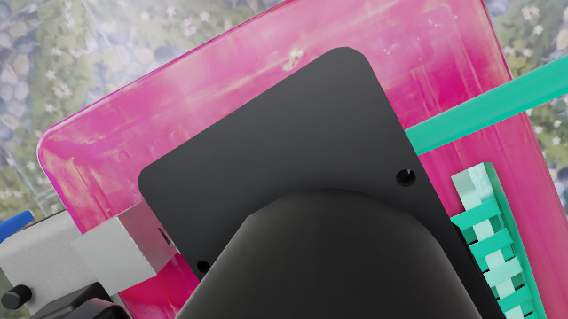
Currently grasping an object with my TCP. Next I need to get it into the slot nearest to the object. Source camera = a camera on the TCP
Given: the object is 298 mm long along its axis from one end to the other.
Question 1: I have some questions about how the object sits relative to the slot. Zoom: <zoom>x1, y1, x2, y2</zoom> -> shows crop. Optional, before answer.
<zoom>120, 190, 220, 290</zoom>
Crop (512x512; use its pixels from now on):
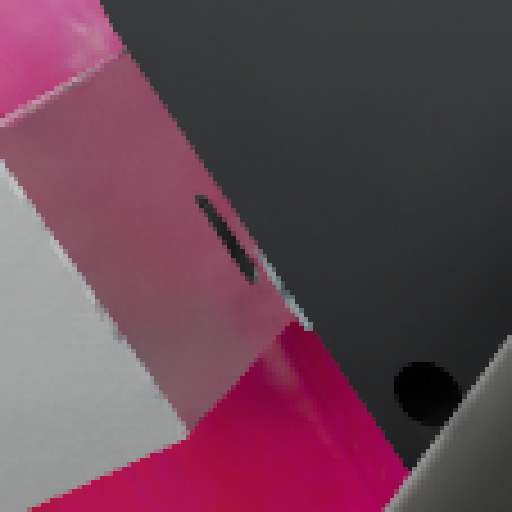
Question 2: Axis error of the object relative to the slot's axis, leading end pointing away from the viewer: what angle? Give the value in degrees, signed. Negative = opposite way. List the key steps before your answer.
If it were straight, the object would be seen about 50° from end-on
It's seen about 40° from end-on
Its tail end leans 50 - 40 = 10° toward the viewer, so its leading end points away from the viewer
Answer: 10
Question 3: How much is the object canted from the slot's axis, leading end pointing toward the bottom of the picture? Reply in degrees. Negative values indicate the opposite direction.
-1
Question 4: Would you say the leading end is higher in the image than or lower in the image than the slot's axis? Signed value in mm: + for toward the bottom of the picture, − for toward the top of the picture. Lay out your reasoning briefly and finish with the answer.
Leading end at (279, 290), slot at (226, 238)
Gap along the axis ≈ 7.0 mm
Pushed straight in, it lands at (245, 306)
Its miss has a component of 69.6 px toward the bottom of the picture
Scale that way ≈ 6.35 px/mm
Offset = 69.6 / 6.35 = 11.0 mm
Answer: 11.0
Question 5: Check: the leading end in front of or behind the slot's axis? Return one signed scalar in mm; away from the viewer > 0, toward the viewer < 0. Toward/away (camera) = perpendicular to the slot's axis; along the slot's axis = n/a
-2.3
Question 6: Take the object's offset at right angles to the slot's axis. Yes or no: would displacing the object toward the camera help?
No
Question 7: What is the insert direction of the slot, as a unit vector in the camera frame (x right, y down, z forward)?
[-0.86, 0.44, 0.25]
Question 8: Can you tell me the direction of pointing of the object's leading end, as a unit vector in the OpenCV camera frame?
[-0.81, 0.41, 0.42]
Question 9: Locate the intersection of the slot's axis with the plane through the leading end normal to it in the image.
(260, 221)
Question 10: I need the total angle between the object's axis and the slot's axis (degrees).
10
